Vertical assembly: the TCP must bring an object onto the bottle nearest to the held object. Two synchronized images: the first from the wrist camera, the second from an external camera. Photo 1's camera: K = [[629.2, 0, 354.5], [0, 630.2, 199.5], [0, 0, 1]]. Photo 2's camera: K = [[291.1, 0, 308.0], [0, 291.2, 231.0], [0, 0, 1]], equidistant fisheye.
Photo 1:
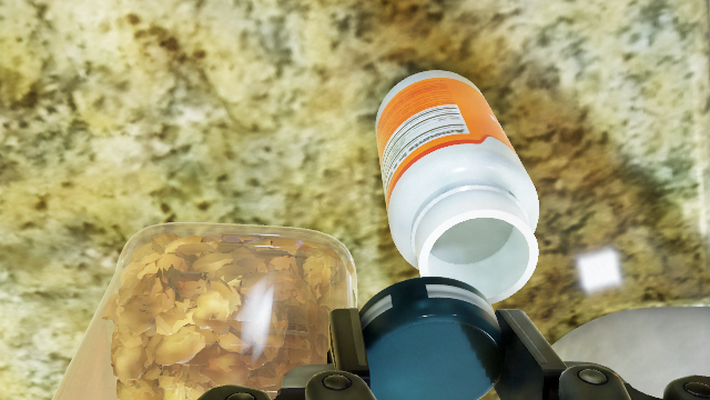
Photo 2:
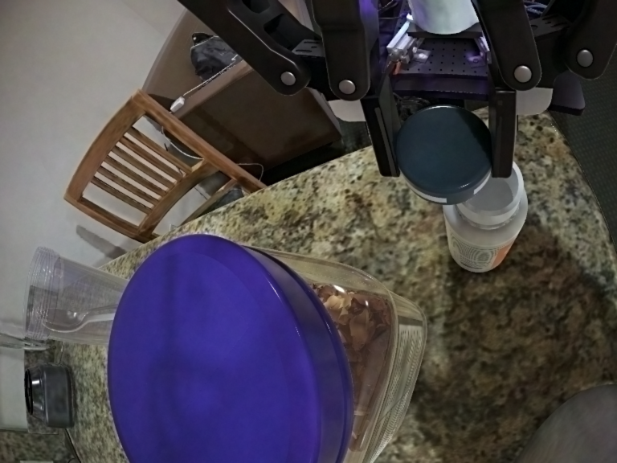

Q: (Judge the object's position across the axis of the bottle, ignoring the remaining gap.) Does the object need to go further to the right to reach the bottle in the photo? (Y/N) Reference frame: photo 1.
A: Y
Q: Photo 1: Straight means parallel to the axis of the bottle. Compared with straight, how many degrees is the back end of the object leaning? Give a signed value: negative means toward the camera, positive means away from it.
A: +4°
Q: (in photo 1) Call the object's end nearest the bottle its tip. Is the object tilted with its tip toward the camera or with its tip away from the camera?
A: It's tilted 4° with its tip toward the camera.
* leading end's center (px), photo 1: (423, 329)
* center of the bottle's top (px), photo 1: (478, 260)
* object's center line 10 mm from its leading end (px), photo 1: (429, 358)
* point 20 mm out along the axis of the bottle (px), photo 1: (493, 303)
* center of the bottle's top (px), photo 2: (488, 180)
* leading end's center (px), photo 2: (445, 160)
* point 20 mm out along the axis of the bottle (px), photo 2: (490, 158)
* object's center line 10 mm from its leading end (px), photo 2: (444, 148)
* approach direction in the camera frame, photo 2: [0.48, 0.31, 0.82]
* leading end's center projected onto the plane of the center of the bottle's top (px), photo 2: (449, 188)
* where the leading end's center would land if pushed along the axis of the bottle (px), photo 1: (413, 272)
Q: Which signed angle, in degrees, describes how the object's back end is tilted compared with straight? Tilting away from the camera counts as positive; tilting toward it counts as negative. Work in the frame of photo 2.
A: -4°
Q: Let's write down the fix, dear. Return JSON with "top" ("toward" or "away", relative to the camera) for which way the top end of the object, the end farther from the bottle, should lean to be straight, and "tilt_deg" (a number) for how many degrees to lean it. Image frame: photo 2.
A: {"top": "away", "tilt_deg": 4}
